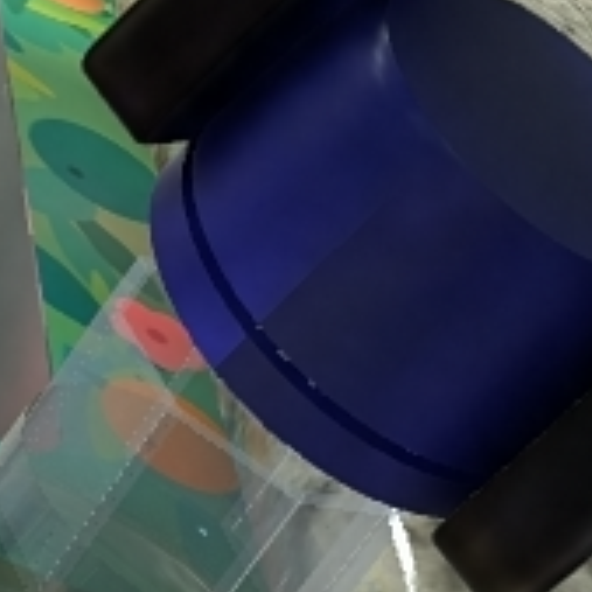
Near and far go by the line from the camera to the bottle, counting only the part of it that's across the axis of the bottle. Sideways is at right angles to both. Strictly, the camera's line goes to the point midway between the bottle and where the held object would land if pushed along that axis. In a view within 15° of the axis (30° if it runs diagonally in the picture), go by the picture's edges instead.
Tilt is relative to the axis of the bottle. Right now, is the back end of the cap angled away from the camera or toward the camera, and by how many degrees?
Toward the camera, 9 degrees

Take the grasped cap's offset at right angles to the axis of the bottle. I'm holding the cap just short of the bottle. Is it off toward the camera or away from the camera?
It's off away from the camera.

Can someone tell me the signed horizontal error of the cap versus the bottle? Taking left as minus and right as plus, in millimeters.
+1.4 mm

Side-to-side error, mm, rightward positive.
1.4 mm

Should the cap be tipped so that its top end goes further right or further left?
left

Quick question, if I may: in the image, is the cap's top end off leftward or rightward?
It is off 7° rightward.
